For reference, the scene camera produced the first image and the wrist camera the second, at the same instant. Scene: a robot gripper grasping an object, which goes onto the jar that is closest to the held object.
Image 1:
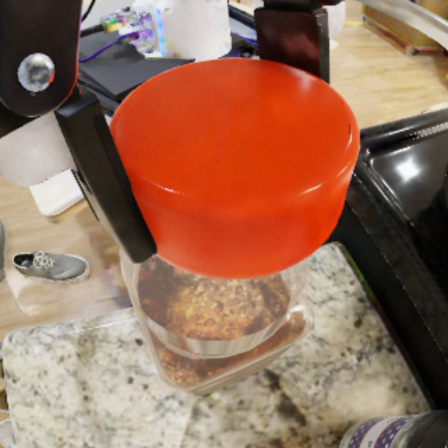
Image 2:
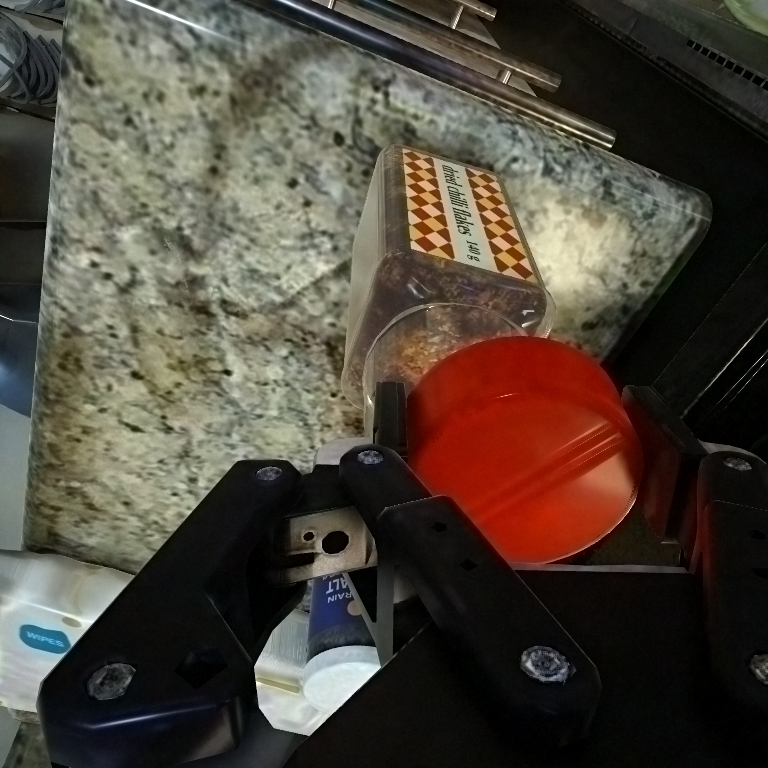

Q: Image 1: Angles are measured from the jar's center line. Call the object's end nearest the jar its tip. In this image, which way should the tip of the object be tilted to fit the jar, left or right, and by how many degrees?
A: Left, 4 degrees

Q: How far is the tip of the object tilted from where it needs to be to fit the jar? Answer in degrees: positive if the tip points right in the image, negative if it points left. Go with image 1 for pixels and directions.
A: +4°

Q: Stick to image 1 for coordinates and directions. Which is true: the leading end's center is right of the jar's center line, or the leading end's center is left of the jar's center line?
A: Right

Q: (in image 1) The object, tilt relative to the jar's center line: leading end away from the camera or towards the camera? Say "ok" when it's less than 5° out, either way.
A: ok

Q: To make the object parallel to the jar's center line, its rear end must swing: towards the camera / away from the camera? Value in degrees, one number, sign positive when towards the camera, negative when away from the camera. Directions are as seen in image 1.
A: +3

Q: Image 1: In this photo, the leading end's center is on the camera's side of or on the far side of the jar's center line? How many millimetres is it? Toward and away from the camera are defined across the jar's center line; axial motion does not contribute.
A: Far side, 13.5 mm
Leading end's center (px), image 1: (234, 179)
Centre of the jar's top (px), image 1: (215, 245)
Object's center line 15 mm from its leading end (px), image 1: (233, 133)
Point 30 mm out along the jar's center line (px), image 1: (217, 166)
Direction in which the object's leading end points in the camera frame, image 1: [0.04, 0.73, 0.68]
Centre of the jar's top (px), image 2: (454, 423)
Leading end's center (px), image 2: (508, 432)
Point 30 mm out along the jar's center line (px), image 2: (467, 505)
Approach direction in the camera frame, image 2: [-0.02, -0.61, 0.79]
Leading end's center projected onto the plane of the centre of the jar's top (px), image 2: (501, 404)
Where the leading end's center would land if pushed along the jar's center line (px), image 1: (231, 205)
